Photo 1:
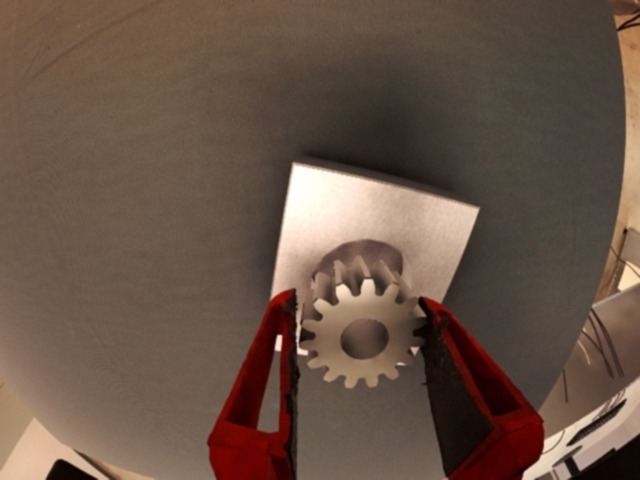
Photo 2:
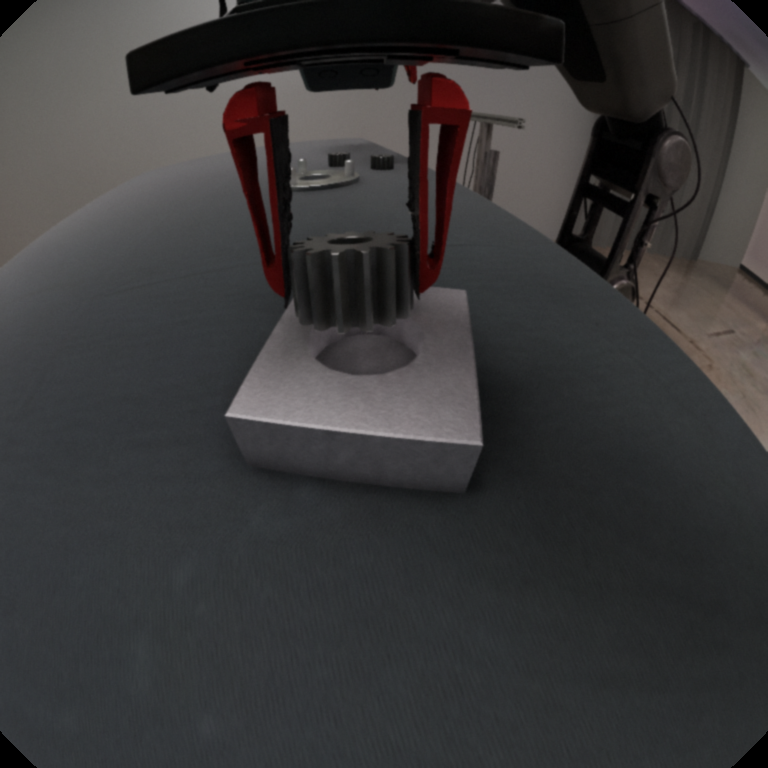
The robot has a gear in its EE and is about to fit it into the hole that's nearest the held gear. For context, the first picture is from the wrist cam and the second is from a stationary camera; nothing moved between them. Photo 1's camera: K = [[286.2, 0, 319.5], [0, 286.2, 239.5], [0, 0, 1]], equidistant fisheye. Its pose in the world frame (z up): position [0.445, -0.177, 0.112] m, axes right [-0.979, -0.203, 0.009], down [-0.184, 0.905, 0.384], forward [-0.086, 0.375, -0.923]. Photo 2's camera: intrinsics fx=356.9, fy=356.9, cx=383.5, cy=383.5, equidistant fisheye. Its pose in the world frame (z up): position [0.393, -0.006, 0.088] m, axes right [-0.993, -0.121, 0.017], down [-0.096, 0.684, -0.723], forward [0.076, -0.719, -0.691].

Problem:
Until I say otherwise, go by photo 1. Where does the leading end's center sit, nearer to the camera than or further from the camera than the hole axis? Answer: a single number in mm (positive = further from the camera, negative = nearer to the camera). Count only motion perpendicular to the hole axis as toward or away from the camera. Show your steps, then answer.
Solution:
Photo 1: leading end at (356, 306), hole at (362, 286)
Photo 2: leading end at (354, 309), hole at (365, 336)
Let g be the gap along the axis, d the offset away from photo 1's camera, and s the offset to the right in photo 1
s ≈ -4.2 mm
In photo 1 it looks 7.1 mm out along the axis: 0.55 g + 0.84 d + 0.03 s = 7.1
In photo 2 it looks 9.7 mm out along the axis: 0.81 g - 0.56 d + 0.17 s = 9.7
Solving: g = 12.9 mm, d = 0.1 mm
=> 0.1

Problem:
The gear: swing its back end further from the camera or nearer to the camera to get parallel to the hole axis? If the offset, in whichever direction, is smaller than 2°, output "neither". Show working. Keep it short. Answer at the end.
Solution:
Leading end at (356, 306)
20 mm back along its center line: (362, 331)
If it were straight, that would be at (363, 340)
The difference has a component of 8.1 px nearer to the camera
At about 2.12 px/mm, that's 8.1 / 2.12 = 3.8 mm
Its back end leans asin(3.8 / 20) = 11° that way, so its leading end points further from the camera
=> Further

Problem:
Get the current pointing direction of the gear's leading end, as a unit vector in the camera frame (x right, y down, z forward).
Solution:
[0.02, -0.20, 0.98]

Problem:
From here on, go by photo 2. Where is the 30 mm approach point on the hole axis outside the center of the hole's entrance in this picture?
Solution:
(364, 265)

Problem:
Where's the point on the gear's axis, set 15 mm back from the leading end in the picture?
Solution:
(352, 269)

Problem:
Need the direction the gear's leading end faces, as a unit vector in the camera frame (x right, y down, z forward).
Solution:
[0.03, 0.84, 0.54]

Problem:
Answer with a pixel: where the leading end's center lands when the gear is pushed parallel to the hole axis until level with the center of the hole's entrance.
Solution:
(355, 338)

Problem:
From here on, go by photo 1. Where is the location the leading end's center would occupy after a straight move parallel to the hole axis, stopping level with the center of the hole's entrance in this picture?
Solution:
(353, 289)
